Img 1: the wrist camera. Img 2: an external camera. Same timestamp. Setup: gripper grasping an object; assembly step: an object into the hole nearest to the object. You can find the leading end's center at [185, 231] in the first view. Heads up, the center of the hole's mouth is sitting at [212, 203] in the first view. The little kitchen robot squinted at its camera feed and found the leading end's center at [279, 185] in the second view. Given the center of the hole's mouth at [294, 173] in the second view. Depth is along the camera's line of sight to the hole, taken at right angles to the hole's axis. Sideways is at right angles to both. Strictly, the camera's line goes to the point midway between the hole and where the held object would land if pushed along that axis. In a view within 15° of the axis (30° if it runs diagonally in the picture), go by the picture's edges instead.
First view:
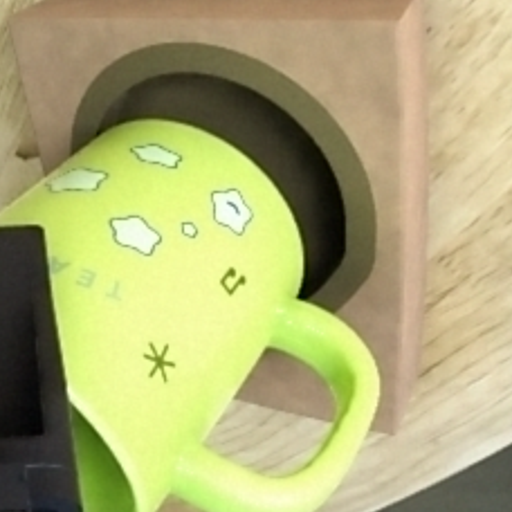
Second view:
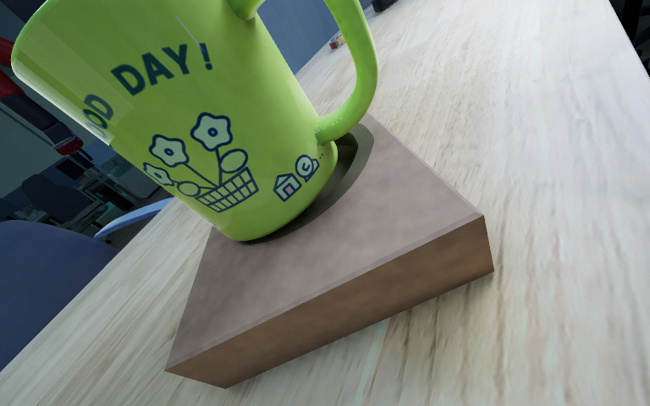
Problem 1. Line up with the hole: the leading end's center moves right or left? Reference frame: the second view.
Right

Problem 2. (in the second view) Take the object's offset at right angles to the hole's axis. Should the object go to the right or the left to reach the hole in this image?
The right

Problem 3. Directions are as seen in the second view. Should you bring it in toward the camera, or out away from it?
Out away from it

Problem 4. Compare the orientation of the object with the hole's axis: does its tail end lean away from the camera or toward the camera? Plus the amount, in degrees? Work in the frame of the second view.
0 degrees
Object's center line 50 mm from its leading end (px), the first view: [98, 326]
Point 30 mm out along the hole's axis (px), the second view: [264, 135]
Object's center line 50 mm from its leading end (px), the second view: [217, 115]
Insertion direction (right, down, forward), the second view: [0.49, 0.66, 0.57]
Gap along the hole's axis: 3.1 mm
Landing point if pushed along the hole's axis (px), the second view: [282, 188]
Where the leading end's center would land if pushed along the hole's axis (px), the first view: [190, 226]
